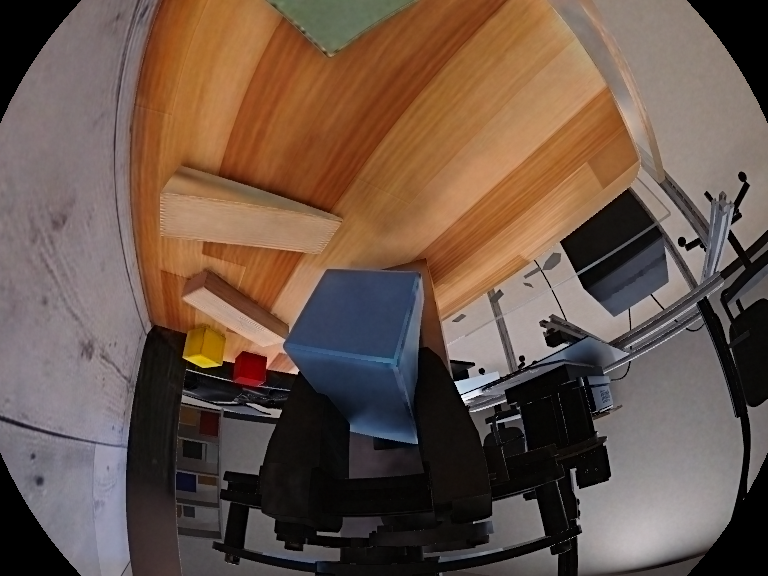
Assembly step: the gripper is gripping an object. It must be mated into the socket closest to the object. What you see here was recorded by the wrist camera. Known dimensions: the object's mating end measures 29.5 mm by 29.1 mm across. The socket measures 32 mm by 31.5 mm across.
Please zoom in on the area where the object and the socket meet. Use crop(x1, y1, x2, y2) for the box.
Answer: crop(310, 290, 520, 500)
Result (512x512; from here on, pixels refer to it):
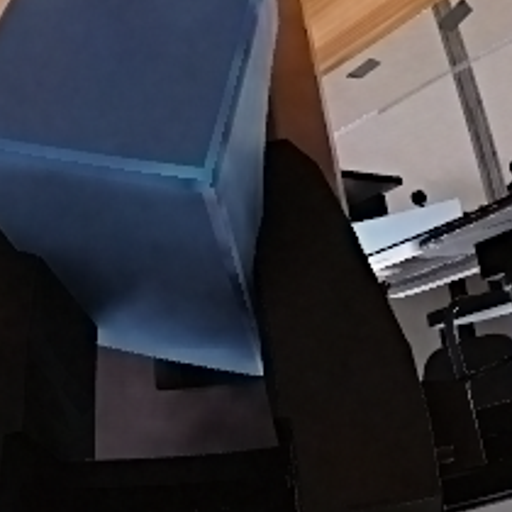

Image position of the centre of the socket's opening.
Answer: (223, 306)

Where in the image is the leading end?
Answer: (200, 282)

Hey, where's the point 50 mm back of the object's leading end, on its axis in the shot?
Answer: (128, 110)

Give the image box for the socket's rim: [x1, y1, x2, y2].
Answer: [143, 217, 312, 391]

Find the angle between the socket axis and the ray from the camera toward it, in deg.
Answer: 15°

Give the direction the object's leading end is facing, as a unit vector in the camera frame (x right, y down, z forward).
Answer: [0.18, 0.71, 0.68]

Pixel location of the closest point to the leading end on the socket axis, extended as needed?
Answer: (190, 290)

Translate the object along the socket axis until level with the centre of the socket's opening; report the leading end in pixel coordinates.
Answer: (232, 299)

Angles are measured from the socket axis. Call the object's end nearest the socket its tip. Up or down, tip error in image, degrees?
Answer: Down 14°

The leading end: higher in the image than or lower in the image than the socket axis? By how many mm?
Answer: higher, 1.3 mm

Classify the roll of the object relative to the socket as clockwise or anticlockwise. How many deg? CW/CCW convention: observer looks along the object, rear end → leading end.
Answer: clockwise, 17°

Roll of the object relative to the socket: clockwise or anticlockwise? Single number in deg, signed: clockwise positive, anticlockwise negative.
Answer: 17

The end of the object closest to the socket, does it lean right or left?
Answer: It leans left.

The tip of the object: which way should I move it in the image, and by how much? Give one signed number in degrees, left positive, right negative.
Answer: -6°

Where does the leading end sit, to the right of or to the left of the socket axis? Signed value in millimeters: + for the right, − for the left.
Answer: 1.7
